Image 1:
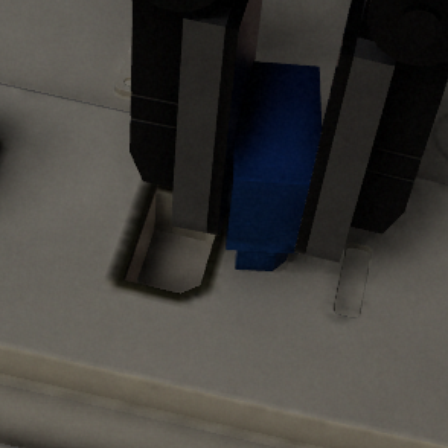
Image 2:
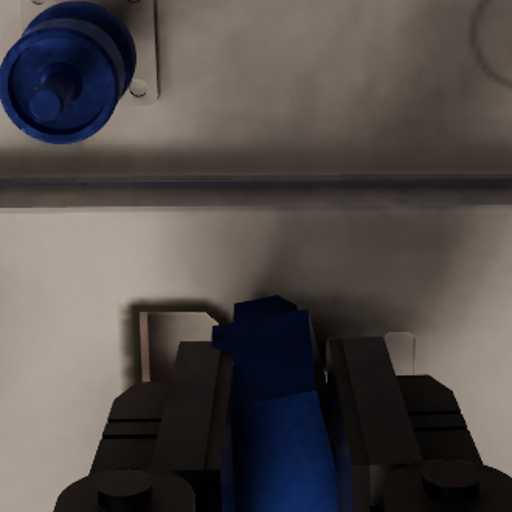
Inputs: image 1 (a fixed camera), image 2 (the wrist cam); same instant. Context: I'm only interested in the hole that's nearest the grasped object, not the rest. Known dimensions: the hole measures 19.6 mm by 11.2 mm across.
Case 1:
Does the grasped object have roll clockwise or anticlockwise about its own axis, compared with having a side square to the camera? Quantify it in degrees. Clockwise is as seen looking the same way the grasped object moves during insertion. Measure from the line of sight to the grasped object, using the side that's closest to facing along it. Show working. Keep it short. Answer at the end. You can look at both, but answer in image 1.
Across its leading end, its midline runs from (235, 224) to (286, 227)
Square to the camera, that would run from (236, 221) to (286, 229)
So it's rolled about 7° anticlockwise
Final answer: 7° anticlockwise
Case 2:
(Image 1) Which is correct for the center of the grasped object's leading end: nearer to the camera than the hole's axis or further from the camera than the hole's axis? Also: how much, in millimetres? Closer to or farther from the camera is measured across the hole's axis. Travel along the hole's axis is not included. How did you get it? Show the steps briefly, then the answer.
Image 1: leading end at (261, 225), hole at (175, 237)
Image 2: leading end at (277, 352), hole at (183, 381)
Let g be the gap along the axis, d the offset away from image 1's camera, and s the offset to the right in image 1
s ≈ 13.0 mm
In image 1 it looks 2.7 mm out along the axis: 0.62 g + 0.78 d - 0.05 s = 2.7
In image 2 it looks -5.3 mm out along the axis: 0.47 g - 0.84 d - 0.26 s = -5.3
Solving: g = 1.5 mm, d = 3.1 mm
Final answer: 3.1 mm further
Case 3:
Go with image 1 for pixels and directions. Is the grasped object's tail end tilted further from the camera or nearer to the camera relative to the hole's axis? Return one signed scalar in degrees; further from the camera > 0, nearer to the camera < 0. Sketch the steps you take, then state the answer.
Leading end at (261, 225)
20 mm back along its center line: (273, 148)
If it were straight, that would be at (274, 137)
The difference has a component of 10.7 px nearer to the camera
At about 5.1 px/mm, that's 10.7 / 5.1 = 2.1 mm
Its tail end leans asin(2.1 / 20) = 6° that way, so its leading end points further from the camera
Final answer: -6
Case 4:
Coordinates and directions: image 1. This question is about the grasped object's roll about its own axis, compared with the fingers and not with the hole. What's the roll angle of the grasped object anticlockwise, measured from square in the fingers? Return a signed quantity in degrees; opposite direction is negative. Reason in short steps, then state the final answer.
Across its leading end, its midline runs from (235, 224) to (286, 227)
Square in the fingers, that would run from (236, 220) to (285, 231)
So it's rolled about 11° anticlockwise
Final answer: 11
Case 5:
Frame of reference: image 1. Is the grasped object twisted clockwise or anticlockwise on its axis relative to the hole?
anticlockwise
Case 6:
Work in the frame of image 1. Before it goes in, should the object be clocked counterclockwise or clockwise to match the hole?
clockwise
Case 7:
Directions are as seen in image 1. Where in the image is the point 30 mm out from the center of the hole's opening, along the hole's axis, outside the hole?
(183, 98)
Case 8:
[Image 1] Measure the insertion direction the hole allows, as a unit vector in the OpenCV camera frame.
[-0.15, 0.58, 0.80]
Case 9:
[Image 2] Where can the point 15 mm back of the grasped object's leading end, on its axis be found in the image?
(280, 421)
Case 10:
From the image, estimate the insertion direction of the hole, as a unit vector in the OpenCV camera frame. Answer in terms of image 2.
[0.01, -0.23, 0.97]
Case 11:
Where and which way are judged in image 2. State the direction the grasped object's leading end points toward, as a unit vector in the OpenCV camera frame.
[0.00, -0.33, 0.94]
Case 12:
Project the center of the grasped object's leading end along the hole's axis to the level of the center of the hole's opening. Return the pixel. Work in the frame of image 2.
(277, 347)
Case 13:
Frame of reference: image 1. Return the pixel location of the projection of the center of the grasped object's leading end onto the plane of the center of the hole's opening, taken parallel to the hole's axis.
(260, 231)
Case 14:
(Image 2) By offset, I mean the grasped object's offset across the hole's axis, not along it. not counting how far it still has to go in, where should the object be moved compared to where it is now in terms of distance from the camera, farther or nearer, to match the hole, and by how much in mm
farther, 5.9 mm
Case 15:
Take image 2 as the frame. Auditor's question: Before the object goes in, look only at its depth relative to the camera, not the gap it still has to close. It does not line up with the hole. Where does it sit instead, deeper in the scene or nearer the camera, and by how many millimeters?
Nearer the camera, 5.9 mm
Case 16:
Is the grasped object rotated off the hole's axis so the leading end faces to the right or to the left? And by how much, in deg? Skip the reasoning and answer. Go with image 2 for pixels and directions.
1° left
